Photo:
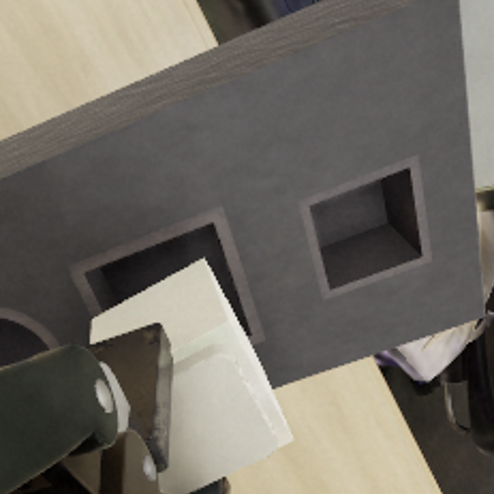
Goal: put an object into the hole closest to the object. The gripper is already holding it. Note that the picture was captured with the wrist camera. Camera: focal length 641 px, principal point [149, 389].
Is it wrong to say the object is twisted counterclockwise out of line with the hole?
No

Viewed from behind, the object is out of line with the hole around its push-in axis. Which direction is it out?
Counterclockwise

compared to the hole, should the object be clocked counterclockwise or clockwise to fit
clockwise

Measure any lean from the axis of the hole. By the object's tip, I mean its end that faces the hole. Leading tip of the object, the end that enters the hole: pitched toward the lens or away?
Away

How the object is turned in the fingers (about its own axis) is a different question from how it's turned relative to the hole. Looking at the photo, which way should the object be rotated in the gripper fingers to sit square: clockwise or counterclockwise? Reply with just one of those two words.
clockwise
